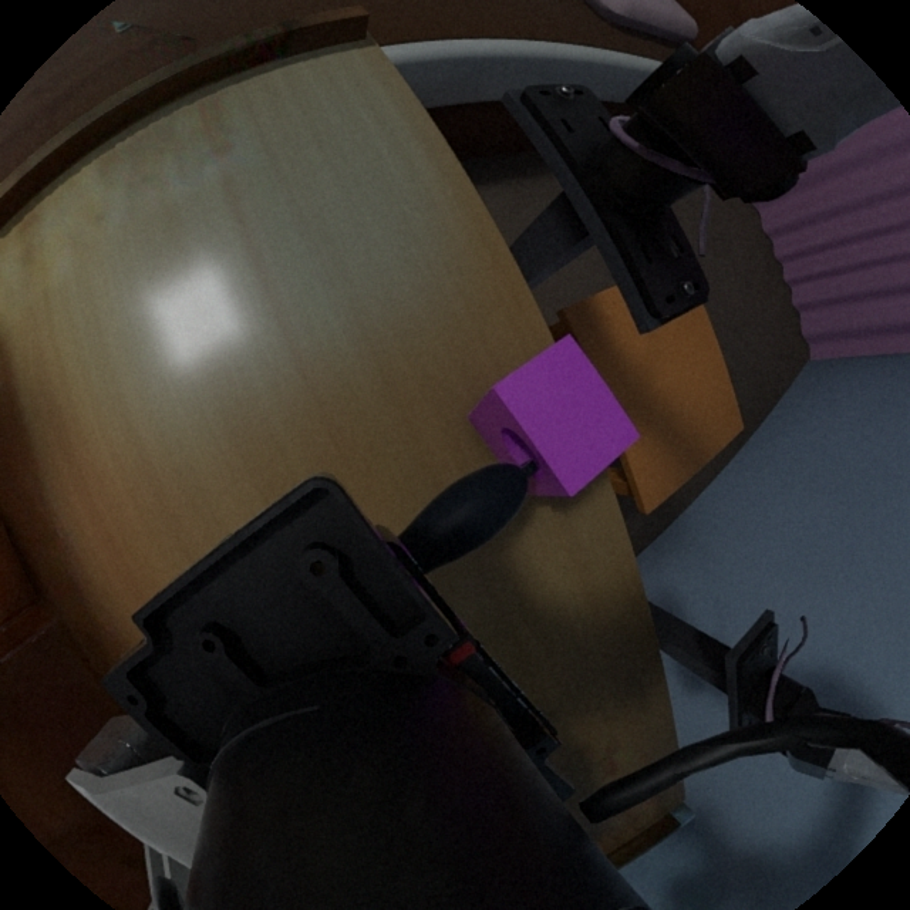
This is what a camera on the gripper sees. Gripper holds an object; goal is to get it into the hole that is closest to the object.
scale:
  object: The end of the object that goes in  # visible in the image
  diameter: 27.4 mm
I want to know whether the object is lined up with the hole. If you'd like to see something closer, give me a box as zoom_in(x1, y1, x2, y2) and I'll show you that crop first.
zoom_in(410, 350, 640, 580)
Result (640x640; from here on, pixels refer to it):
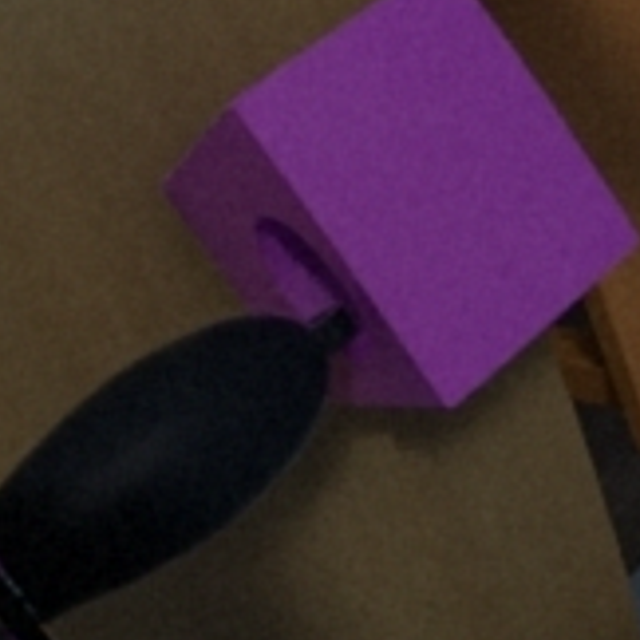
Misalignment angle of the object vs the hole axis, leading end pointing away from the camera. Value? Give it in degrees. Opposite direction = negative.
3
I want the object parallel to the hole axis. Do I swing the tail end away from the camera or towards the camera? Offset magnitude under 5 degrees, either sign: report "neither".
neither
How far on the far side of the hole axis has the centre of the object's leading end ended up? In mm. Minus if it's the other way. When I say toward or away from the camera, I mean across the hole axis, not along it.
-10
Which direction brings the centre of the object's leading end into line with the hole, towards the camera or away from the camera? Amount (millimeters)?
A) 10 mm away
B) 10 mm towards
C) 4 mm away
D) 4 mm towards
A
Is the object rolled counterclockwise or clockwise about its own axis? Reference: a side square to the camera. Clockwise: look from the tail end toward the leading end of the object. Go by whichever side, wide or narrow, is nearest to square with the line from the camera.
clockwise
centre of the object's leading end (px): (348, 315)
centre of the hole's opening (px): (311, 289)
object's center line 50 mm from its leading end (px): (87, 512)
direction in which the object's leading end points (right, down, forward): [0.80, -0.57, 0.20]
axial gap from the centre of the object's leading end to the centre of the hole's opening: 1 mm
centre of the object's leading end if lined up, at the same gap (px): (308, 291)
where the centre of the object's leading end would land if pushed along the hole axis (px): (351, 312)
